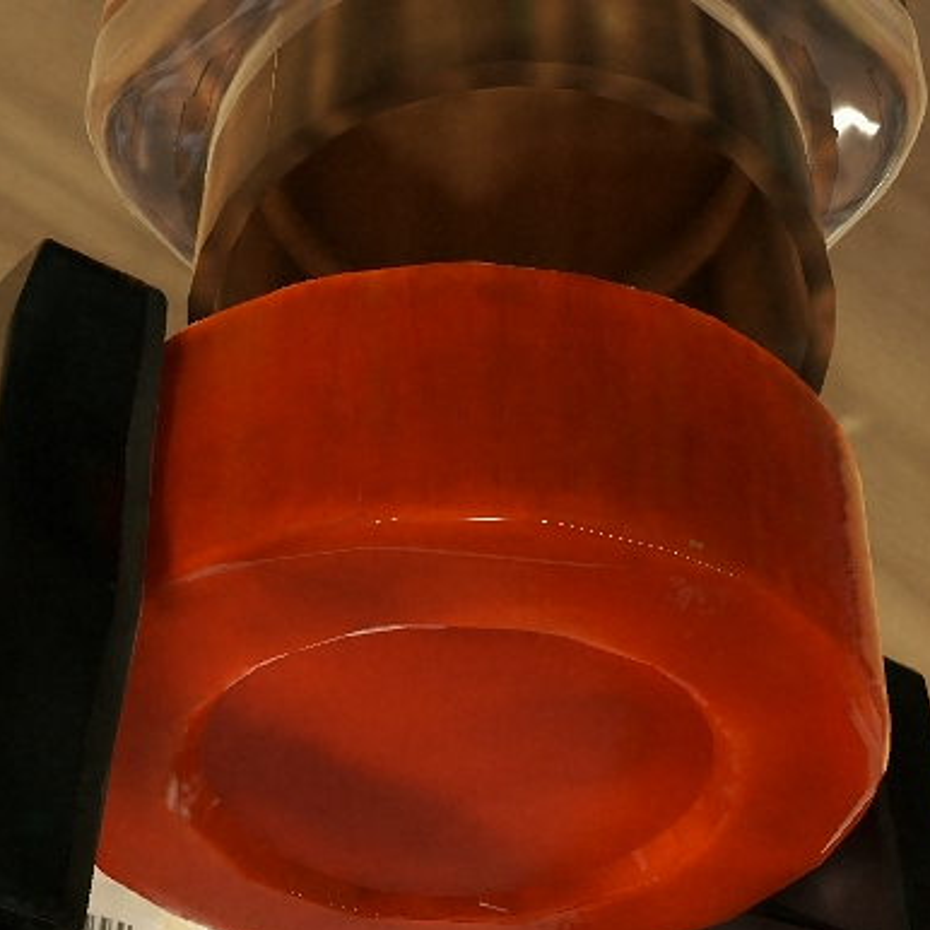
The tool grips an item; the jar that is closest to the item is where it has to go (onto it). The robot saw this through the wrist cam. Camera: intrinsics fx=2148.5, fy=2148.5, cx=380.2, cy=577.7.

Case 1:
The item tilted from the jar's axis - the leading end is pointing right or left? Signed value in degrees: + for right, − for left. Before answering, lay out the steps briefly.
Leading end at [453, 546]
10 mm back along its center line: [454, 699]
If it were straight, that would be at [453, 680]
The difference has a component of 0.4 px left
At about 19.4 px/mm, that's 0.4 / 19.4 = 0.0 mm
Its tail end leans asin(0.0 / 10) = 0° that way
So: 0
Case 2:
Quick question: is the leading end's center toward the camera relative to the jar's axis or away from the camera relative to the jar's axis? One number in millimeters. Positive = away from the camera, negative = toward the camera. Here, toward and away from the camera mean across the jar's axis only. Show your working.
Leading end at [453, 546], jar at [509, 346]
Gap along the axis ≈ 12.1 mm
Pushed straight on, it lands at [453, 403]
Its miss has a component of 55.7 px away from the camera
Scale that way ≈ 13.44 px/mm
Offset = 55.7 / 13.44 = 4.1 mm
So: 4.1
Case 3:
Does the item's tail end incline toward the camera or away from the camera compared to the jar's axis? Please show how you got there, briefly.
Leading end at [453, 546]
10 mm back along its center line: [454, 699]
If it were straight, that would be at [453, 680]
The difference has a component of 20.4 px away from the camera
At about 13.11 px/mm, that's 20.4 / 13.11 = 1.6 mm
Its tail end leans asin(1.6 / 10) = 9° that way, so its leading end points toward the camera
So: away
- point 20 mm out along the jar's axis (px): [517, 593]
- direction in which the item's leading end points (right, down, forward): [0.02, -0.80, 0.59]
